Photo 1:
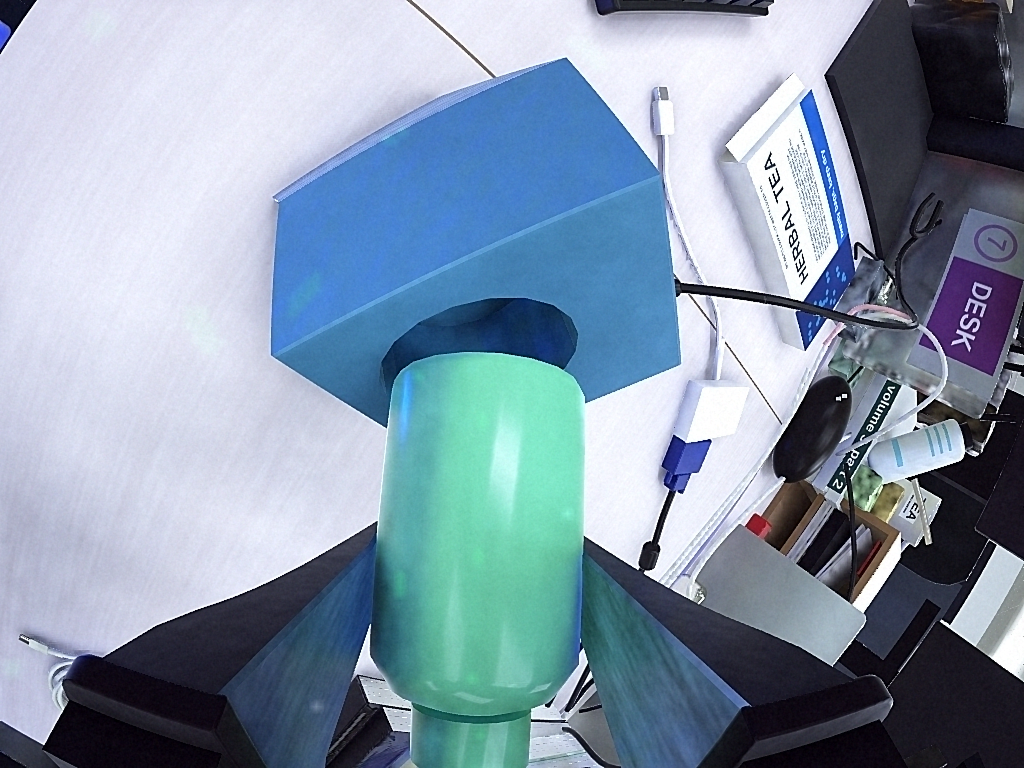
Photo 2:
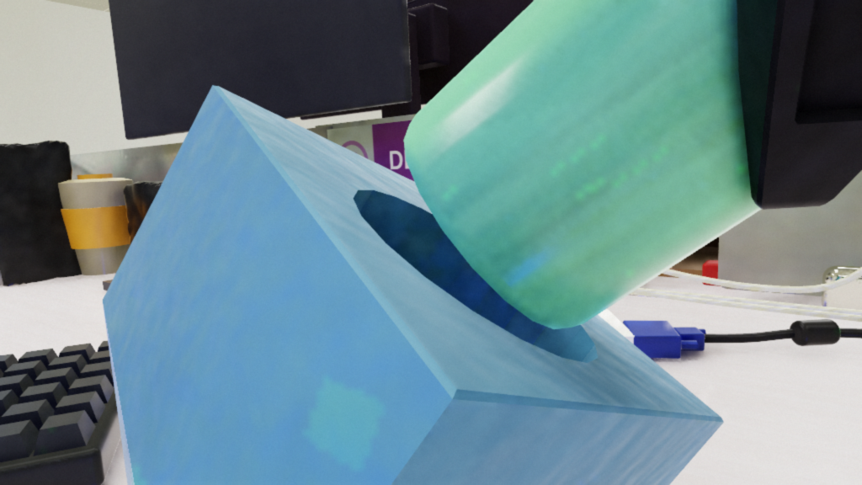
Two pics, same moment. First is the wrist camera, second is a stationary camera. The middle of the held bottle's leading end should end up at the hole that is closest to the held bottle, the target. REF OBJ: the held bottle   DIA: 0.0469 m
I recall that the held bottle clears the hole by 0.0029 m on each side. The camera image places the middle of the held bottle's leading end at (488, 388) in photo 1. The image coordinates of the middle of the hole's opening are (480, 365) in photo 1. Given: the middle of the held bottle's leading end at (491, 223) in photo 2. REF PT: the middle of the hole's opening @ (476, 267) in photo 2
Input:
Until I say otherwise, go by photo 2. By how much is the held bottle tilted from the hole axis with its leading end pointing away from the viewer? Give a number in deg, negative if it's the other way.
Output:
10

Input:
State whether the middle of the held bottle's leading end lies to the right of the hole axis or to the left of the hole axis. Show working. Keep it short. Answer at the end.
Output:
Leading end at (491, 223), hole at (476, 267)
Gap along the axis ≈ 8.7 mm
Pushed straight in, it lands at (465, 261)
Its miss has a component of 12.4 px to the left
Scale that way ≈ 5.35 px/mm
Offset = 12.4 / 5.35 = 2.3 mm
So: Left

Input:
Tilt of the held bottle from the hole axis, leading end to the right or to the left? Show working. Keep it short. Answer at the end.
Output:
Leading end at (491, 223)
30 mm back along its center line: (632, 112)
If it were straight, that would be at (589, 78)
The difference has a component of 52.8 px to the right
At about 6.04 px/mm, that's 52.8 / 6.04 = 8.7 mm
Its back end leans asin(8.7 / 30) = 17° that way, so its leading end points to the left
So: Left

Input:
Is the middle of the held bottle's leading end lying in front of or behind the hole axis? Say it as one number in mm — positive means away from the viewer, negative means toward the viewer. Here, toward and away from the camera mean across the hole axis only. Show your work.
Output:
Photo 2: leading end at (491, 223), hole at (476, 267)
Photo 1: leading end at (488, 388), hole at (480, 365)
Let g be the gap along the axis, d the offset away from photo 2's camera, and s the offset to the right in photo 2
s ≈ -2.3 mm
In photo 2 it looks 8.3 mm out along the axis: 0.98 g + 0.2 d = 8.3
In photo 1 it looks 0.4 mm across the axis (right is positive): 0.81 d - 0.59 s = 0.4
Solving: g = 8.7 mm, d = -1.2 mm
So: -1.2
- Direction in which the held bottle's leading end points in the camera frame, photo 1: [0.04, -0.94, 0.34]
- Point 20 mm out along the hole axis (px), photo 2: (538, 178)
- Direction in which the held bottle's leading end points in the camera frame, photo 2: [-0.71, 0.59, 0.38]
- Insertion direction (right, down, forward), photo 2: [-0.54, 0.82, 0.21]
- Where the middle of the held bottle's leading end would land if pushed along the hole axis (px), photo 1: (480, 359)

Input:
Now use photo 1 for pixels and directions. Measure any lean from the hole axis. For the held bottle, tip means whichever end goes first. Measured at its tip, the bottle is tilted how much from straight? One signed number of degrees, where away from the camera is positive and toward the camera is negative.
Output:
-8°
